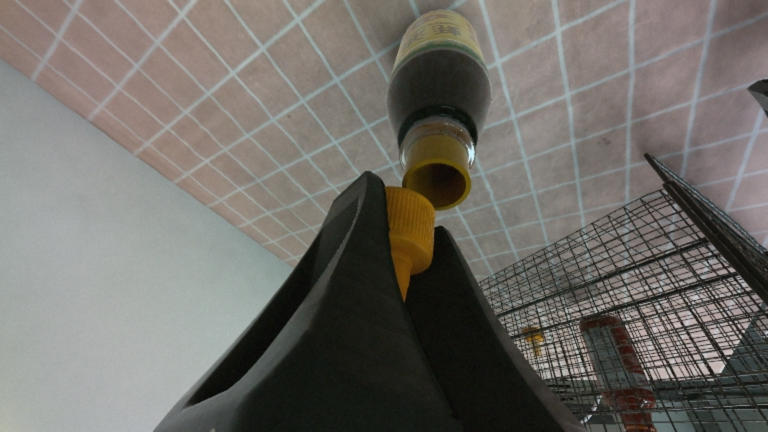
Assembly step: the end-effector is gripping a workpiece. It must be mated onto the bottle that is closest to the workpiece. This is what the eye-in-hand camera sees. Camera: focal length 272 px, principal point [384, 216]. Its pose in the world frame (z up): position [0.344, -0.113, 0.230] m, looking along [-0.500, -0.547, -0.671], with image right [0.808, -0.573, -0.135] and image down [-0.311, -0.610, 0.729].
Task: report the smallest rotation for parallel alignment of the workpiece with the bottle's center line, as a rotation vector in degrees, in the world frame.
[-5, 3, 0]
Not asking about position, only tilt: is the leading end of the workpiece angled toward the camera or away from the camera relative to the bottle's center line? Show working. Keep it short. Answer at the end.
Leading end at [394, 213]
10 mm back along its center line: [391, 235]
If it were straight, that would be at [391, 233]
The difference has a component of 1.7 px away from the camera
At about 1.73 px/mm, that's 1.7 / 1.73 = 1.0 mm
Its tail end leans asin(1.0 / 10) = 6° that way, so its leading end points toward the camera
Answer: toward
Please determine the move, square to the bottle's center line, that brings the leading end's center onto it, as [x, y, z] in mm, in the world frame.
[17.3, -0.5, 0.0]
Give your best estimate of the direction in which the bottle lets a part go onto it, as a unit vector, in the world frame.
[0.00, 0.00, -1.00]
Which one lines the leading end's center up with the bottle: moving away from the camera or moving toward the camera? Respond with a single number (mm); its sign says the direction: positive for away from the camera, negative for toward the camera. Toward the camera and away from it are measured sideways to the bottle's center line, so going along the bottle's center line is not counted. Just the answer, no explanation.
-9.3
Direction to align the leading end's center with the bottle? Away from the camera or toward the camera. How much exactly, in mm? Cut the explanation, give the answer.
toward, 9.3 mm
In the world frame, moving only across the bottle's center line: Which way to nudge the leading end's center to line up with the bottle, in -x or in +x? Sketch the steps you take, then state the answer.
Move right ≈ 14.6 mm, along [0.83, -0.56, 0.00]
Move away from the camera ≈ -9.3 mm, along [-0.56, -0.83, 0.00]
x: 14.6 × 0.83 + -9.3 × -0.56 = 17.3 mm
Answer: +x
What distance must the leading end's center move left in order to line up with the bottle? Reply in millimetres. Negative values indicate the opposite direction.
-14.6
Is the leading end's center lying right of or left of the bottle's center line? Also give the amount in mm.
left, 14.6 mm
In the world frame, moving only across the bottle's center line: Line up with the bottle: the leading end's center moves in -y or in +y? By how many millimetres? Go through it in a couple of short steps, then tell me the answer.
Move right ≈ 14.6 mm, along [0.83, -0.56, 0.00]
Move away from the camera ≈ -9.3 mm, along [-0.56, -0.83, 0.00]
y: 14.6 × -0.56 + -9.3 × -0.83 = -0.5 mm
Answer: -y, 0.5 mm
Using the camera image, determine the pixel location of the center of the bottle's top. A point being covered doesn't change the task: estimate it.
[435, 187]
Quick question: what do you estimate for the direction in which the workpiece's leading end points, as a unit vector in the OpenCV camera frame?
[0.13, -0.79, 0.60]
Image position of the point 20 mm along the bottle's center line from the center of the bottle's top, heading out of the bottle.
[435, 227]
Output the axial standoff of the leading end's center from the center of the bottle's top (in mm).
6.5 mm
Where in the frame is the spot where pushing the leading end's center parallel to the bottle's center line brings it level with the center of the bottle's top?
[396, 201]
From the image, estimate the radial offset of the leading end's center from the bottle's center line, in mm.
17.4 mm
